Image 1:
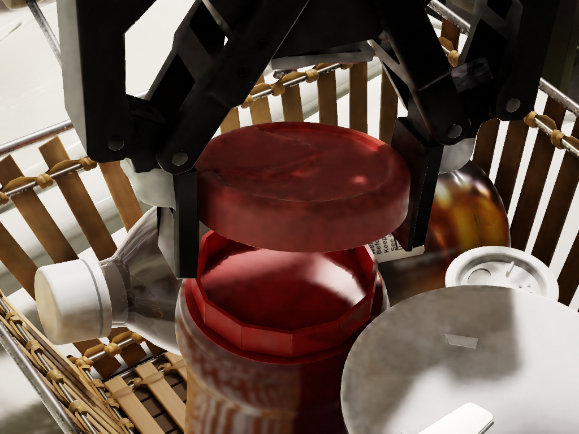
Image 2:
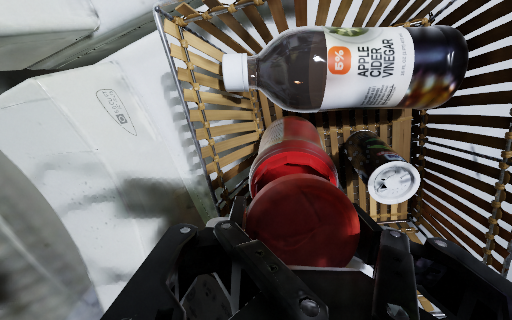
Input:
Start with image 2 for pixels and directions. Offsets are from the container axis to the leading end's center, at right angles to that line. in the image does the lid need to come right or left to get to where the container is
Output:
left
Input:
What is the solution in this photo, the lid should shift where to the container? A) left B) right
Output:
A
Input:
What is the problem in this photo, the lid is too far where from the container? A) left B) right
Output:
B
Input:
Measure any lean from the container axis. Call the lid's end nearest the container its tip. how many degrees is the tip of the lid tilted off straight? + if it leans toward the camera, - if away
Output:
-13°
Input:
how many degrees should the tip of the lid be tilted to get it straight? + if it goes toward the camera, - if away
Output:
+13°
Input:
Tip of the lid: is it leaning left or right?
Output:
Left.
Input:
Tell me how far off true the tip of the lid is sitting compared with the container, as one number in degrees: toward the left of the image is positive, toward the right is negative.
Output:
8°
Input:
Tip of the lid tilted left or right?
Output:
Left
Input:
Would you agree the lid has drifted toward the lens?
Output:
No
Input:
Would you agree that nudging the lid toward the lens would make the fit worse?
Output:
No
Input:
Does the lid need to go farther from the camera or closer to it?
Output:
Closer to the camera, by 2 mm.
